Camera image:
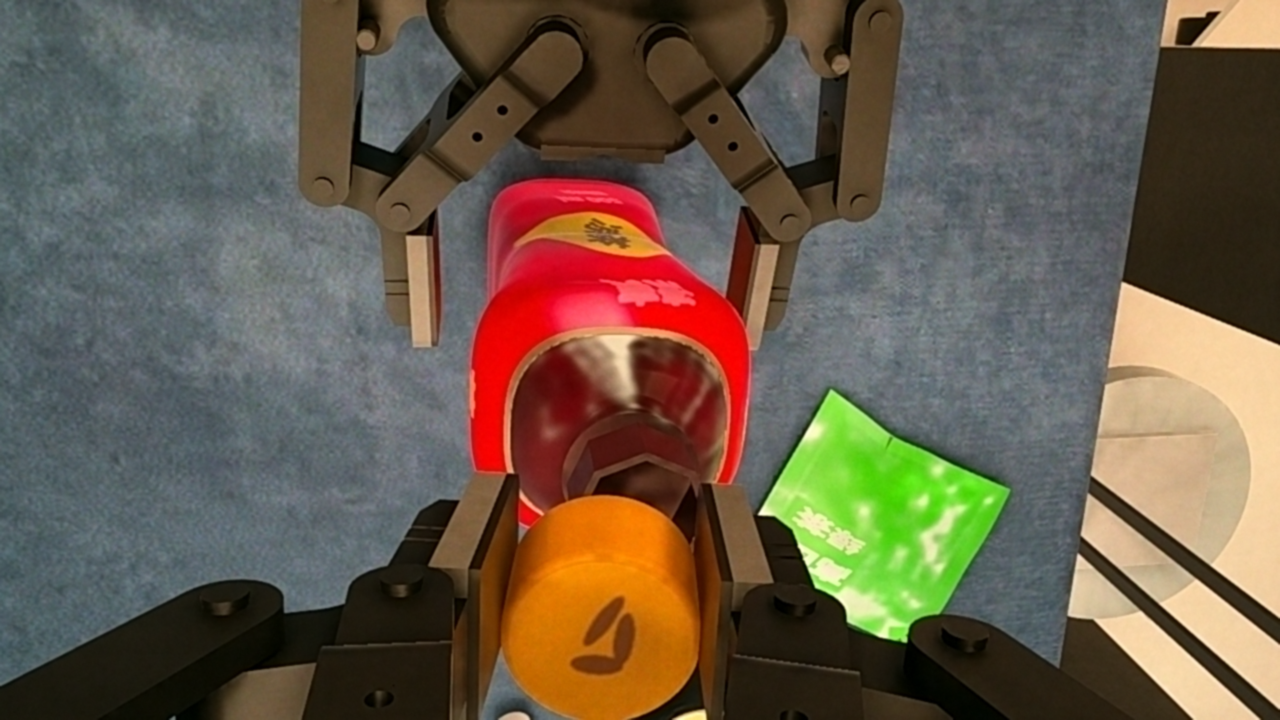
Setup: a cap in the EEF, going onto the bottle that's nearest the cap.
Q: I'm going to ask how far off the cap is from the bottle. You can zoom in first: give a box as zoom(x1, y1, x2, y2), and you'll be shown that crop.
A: zoom(400, 320, 800, 720)
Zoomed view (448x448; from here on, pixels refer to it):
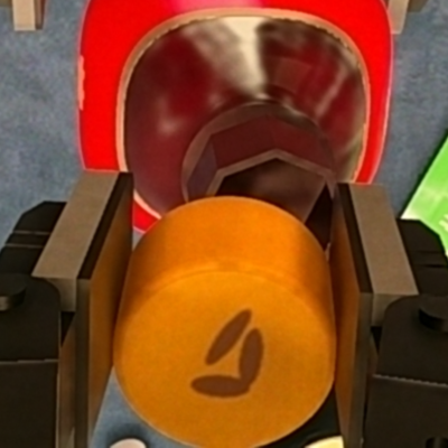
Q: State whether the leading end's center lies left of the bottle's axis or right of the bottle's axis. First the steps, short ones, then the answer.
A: Leading end at (228, 288), bottle at (271, 222)
Gap along the axis ≈ 12.9 mm
Pushed straight on, it lands at (221, 245)
Its miss has a component of 54.3 px left
Scale that way ≈ 6.36 px/mm
Offset = 54.3 / 6.36 = 8.5 mm
=> left
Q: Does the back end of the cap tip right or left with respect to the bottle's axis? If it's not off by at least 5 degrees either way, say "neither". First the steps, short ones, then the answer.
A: Leading end at (228, 288)
10 mm back along its center line: (226, 327)
If it were straight, that would be at (235, 325)
The difference has a component of 8.7 px left
At about 7.28 px/mm, that's 8.7 / 7.28 = 1.2 mm
Its back end leans asin(1.2 / 10) = 7° that way, so its leading end points right
=> left
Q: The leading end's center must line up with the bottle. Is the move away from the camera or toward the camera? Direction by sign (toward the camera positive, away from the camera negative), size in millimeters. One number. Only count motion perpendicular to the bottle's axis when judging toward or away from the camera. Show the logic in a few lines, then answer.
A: Leading end at (228, 288), bottle at (271, 222)
Gap along the axis ≈ 12.9 mm
Pushed straight on, it lands at (221, 245)
Its miss has a component of 11.2 px away from the camera
Scale that way ≈ 5.65 px/mm
Offset = 11.2 / 5.65 = 2.0 mm
=> 2.0
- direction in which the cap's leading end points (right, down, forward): [-0.01, -0.34, 0.94]
